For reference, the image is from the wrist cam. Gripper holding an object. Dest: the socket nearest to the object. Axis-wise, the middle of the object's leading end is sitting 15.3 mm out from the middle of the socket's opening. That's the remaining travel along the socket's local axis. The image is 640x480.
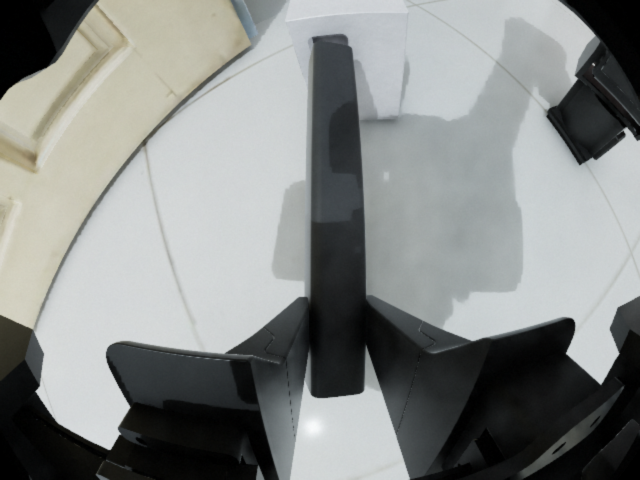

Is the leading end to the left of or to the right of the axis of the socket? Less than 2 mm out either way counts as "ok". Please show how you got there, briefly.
Leading end at x=329, y=55, socket at x=329, y=50
Gap along the axis ≈ 15.3 mm
Pushed straight in, it lands at x=329, y=42
Its miss has a component of 0.3 px right
Scale that way ≈ 1.61 px/mm
Offset = 0.3 / 1.61 = 0.2 mm
Answer: ok
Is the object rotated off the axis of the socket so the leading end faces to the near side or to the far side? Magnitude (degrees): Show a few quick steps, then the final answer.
If it were straight, the object would be seen about 37° from end-on
It's seen about 41° from end-on
Its back end leans 41 - 37 = 4° to the far side, so its leading end points to the near side
Answer: Near side, 4 degrees
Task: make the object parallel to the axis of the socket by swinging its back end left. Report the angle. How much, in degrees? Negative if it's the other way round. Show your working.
Leading end at x=329, y=55
50 mm back along its center line: x=331, y=122
If it were straight, that would be at x=329, y=118
The difference has a component of 1.9 px right
At about 2.09 px/mm, that's 1.9 / 2.09 = 0.9 mm
Its back end leans asin(0.9 / 50) = 1° that way, so its leading end points left
Answer: +1
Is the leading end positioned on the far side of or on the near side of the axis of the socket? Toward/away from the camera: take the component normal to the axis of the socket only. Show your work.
Leading end at x=329, y=55, socket at x=329, y=50
Gap along the axis ≈ 15.3 mm
Pushed straight in, it lands at x=329, y=42
Its miss has a component of 7.7 px to the near side
Scale that way ≈ 1.2 px/mm
Offset = 7.7 / 1.2 = 6.4 mm
Answer: Near side
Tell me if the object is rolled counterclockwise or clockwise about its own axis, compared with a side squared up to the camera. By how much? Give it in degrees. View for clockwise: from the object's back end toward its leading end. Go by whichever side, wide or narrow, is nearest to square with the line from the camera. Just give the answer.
Clockwise, 15 degrees
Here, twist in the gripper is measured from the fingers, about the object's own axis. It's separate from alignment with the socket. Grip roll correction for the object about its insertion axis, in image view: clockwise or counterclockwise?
counterclockwise
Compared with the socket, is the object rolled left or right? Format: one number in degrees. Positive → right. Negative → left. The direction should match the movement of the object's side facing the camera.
+21
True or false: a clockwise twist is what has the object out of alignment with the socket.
True
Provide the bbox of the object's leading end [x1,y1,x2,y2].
[307, 39, 354, 71]
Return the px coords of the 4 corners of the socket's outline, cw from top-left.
x=306, y=37, x=347, y=33, x=350, y=62, x=313, y=65
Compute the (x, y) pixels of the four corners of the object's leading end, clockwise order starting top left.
x=314, y=39, x=354, y=46, x=343, y=71, x=307, y=66
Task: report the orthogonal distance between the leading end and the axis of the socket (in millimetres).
6.4 mm
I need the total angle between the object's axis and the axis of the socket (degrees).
4 degrees
